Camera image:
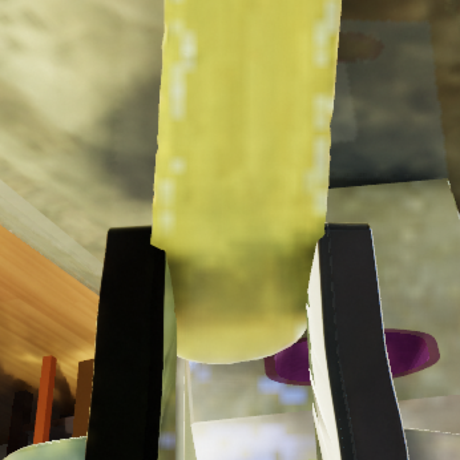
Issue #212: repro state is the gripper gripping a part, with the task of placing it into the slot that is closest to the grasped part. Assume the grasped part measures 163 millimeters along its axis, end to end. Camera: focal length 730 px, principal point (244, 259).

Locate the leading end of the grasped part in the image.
(235, 357)

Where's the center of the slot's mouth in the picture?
(352, 356)

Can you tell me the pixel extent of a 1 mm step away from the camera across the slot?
5.2

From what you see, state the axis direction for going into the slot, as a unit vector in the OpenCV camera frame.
[-0.01, 0.51, 0.86]

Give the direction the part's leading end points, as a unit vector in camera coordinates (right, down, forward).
[0.01, 0.49, 0.87]

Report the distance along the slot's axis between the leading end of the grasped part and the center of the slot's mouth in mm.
8.3 mm

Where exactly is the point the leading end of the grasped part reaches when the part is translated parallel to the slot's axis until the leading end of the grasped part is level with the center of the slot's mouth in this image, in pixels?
(235, 376)

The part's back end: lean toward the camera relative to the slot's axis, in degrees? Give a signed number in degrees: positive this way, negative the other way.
+1

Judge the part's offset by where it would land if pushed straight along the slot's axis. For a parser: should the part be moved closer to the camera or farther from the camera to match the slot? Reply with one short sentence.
It should be moved farther from the camera.

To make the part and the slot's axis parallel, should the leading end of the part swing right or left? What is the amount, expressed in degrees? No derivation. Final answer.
1° left

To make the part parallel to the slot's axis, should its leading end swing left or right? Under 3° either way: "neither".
neither

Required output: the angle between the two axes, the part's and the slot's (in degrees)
1
